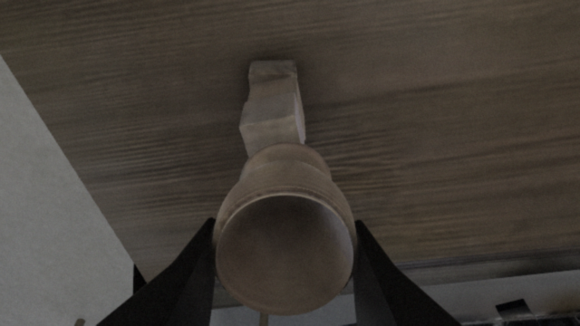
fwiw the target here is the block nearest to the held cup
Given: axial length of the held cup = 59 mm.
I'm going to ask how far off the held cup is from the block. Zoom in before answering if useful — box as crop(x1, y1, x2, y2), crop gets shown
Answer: crop(180, 46, 460, 326)
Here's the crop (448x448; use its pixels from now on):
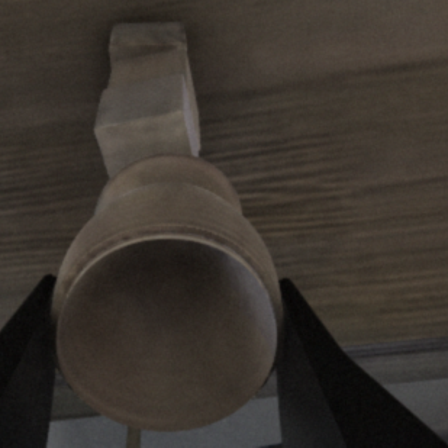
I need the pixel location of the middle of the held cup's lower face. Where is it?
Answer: (168, 221)
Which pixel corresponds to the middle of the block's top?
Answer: (148, 160)
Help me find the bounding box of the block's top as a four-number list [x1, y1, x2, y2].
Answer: [91, 111, 201, 204]
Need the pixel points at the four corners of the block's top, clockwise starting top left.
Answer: (91, 128), (183, 111), (201, 189), (116, 204)
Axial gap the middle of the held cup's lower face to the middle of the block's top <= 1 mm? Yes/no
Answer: no
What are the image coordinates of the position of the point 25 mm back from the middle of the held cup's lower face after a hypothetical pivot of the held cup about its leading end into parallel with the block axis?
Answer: (165, 283)
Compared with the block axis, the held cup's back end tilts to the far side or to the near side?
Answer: near side
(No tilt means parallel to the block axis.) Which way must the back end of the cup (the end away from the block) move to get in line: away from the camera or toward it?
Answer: Away from the camera
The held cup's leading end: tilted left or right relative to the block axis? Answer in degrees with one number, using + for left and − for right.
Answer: 0
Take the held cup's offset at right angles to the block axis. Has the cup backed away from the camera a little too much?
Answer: No
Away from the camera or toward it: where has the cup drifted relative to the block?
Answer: Toward it
